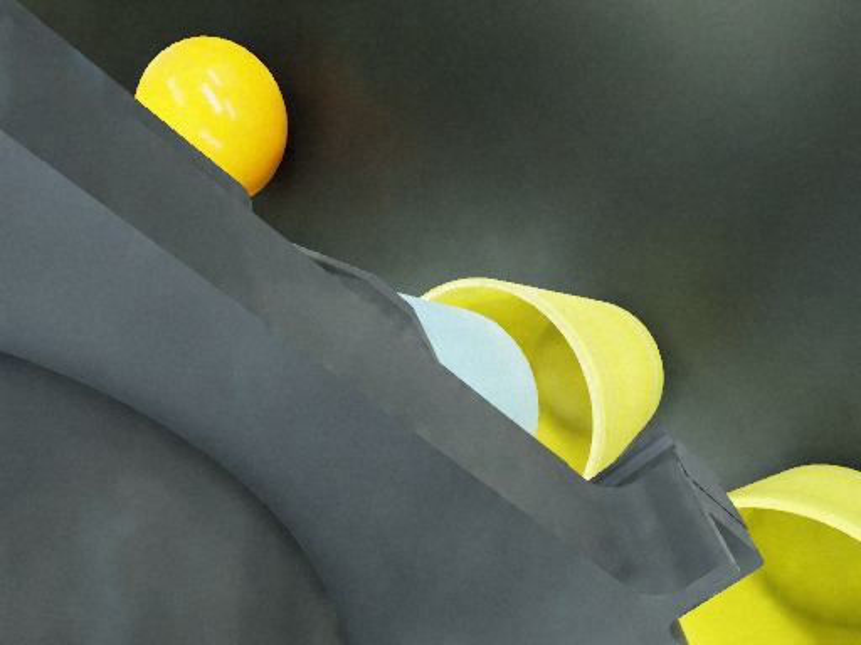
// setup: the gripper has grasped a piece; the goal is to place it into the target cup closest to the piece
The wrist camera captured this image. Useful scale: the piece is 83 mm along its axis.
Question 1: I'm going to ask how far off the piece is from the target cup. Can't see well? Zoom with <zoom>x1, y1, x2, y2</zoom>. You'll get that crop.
<zoom>270, 145, 770, 645</zoom>
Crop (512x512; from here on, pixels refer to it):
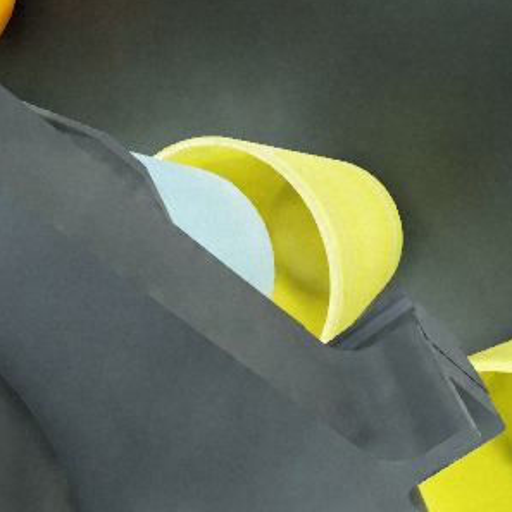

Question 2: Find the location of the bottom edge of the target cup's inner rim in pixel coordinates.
(251,396)

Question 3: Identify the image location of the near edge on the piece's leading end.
(271,236)

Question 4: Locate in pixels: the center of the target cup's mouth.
(212,271)

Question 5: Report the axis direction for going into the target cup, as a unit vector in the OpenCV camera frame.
[0.59, -0.08, 0.80]

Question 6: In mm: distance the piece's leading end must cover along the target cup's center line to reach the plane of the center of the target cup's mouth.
5.3 mm

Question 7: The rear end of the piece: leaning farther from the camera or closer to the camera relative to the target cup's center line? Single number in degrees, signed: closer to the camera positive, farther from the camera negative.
5

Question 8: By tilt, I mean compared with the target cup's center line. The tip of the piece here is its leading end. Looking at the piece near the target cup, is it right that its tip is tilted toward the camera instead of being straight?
No

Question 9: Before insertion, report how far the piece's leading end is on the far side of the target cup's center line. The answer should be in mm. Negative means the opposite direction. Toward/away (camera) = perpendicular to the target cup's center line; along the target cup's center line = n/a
3.3

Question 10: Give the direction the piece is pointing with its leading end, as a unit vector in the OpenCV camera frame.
[0.53, -0.05, 0.85]

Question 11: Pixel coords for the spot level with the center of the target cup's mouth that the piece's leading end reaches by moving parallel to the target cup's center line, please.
(198,259)

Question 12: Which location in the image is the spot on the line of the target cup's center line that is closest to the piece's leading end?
(202,275)

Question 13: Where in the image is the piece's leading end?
(188,262)
